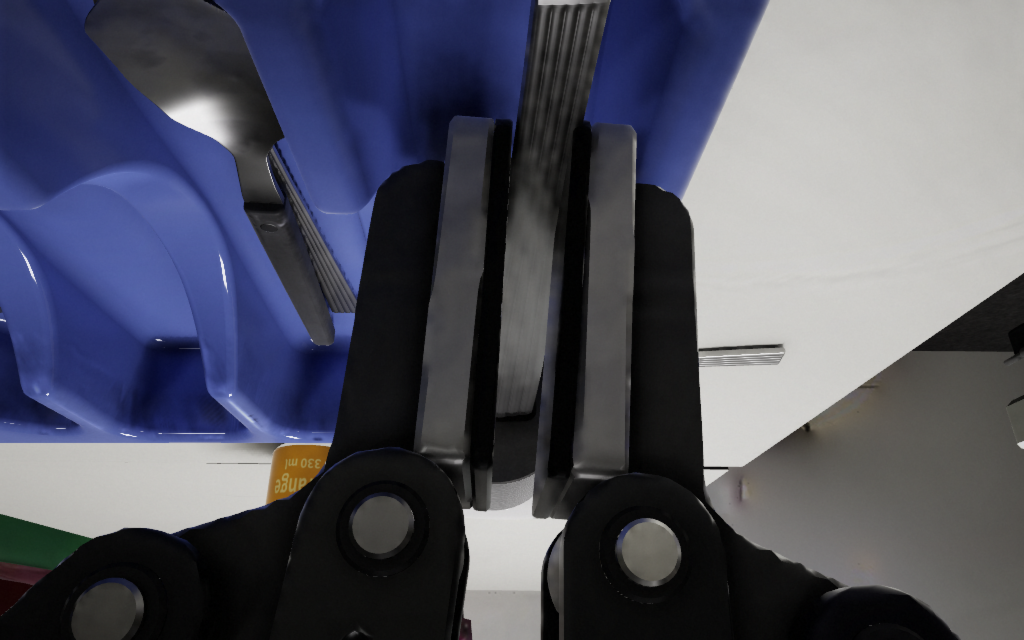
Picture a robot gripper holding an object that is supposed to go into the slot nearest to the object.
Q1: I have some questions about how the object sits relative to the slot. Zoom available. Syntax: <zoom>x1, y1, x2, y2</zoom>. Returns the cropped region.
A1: <zoom>420, 300, 580, 460</zoom>
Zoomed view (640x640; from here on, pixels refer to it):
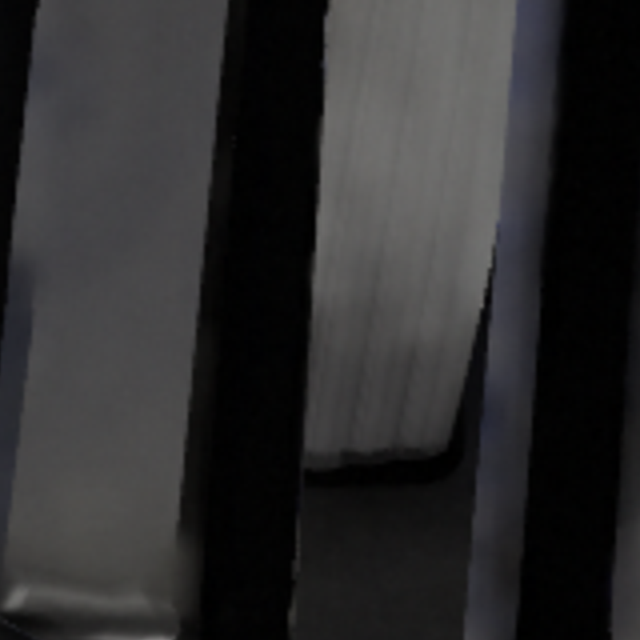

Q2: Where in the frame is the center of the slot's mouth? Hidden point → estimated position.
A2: x=302, y=432

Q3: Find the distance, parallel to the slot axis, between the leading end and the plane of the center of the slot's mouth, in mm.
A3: 1.2 mm

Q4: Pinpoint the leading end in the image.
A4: x=324, y=461

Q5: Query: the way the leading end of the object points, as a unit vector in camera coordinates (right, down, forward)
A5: [-0.06, 0.44, 0.90]

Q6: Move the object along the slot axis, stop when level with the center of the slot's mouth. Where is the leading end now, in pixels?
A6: x=324, y=467

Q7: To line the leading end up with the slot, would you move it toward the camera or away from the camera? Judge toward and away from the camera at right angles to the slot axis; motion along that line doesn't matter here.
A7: away

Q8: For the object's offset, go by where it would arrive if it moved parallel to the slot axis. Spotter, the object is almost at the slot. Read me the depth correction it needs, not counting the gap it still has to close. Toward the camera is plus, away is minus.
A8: -2.0 mm

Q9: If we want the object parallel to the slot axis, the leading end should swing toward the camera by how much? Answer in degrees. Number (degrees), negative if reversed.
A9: -1

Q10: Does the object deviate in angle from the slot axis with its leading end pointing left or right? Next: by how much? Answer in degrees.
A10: left, 1°

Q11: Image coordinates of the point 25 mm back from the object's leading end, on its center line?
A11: x=348, y=303

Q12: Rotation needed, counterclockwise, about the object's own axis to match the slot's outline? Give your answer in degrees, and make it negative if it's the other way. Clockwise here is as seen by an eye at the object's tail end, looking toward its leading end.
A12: -7

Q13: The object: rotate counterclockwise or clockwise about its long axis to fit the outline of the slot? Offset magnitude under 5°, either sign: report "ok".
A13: clockwise
